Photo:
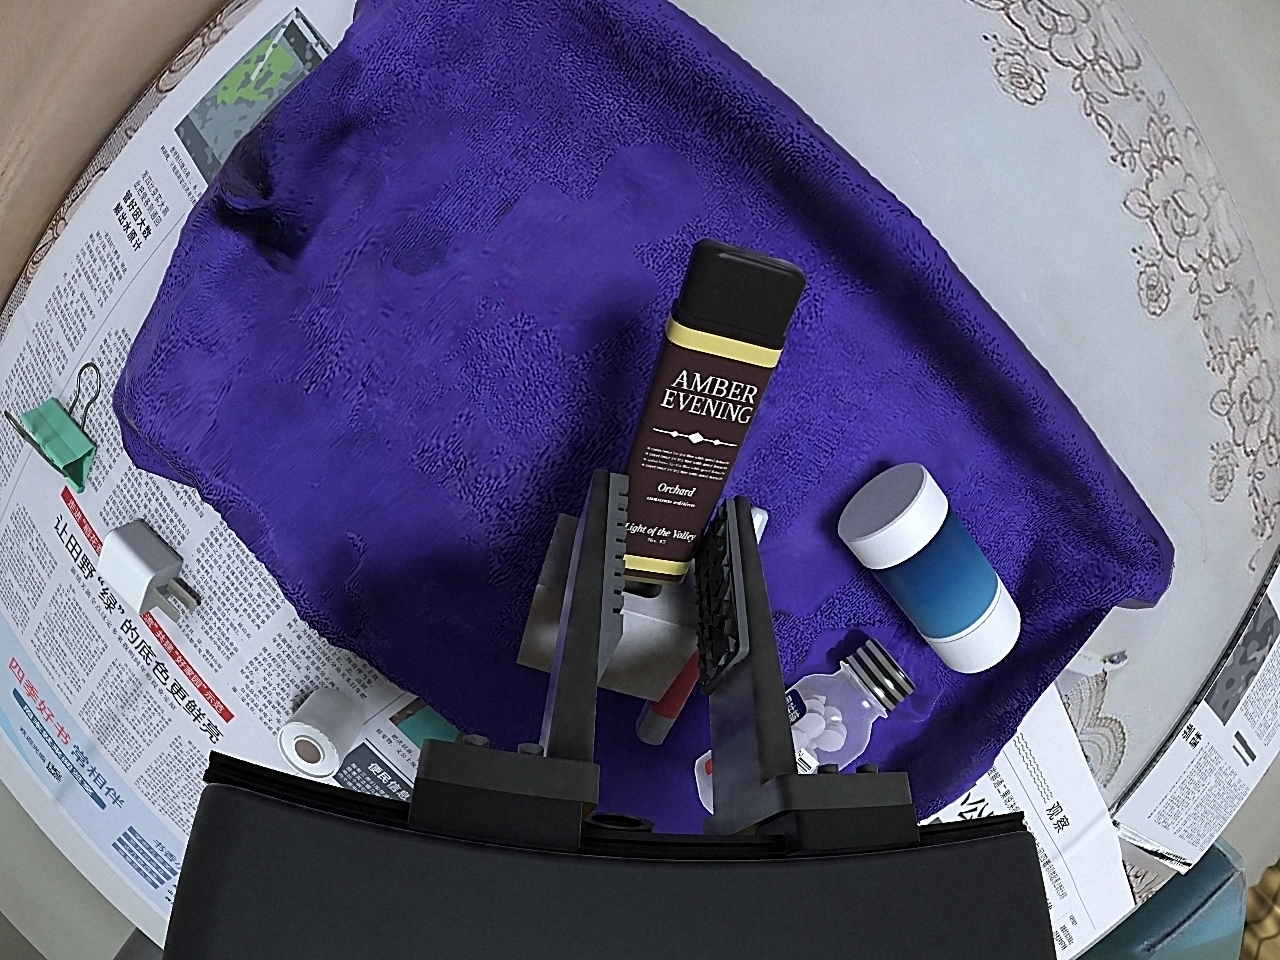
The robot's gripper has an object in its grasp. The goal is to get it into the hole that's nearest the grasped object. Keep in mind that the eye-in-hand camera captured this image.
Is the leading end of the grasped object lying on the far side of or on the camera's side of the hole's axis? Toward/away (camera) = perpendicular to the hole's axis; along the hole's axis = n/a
far side

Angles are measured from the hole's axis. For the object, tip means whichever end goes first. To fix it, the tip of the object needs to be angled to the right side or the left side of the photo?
It needs to be angled to the left side.

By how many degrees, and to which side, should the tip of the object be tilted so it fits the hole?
3° to the left

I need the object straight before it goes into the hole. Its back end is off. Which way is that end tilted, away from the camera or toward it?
Away from the camera.

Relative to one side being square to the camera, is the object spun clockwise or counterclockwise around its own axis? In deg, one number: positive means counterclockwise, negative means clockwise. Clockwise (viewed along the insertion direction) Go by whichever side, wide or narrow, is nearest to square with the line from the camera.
18

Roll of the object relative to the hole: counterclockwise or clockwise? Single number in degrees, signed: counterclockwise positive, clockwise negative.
10

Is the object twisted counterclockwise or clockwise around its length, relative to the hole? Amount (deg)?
counterclockwise, 10°
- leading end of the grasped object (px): [638, 568]
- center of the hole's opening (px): [617, 571]
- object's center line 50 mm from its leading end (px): [701, 398]
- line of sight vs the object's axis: 48°
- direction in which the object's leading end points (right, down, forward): [-0.26, 0.78, 0.57]
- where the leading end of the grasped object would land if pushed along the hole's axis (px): [636, 573]
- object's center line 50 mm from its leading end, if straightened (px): [709, 415]
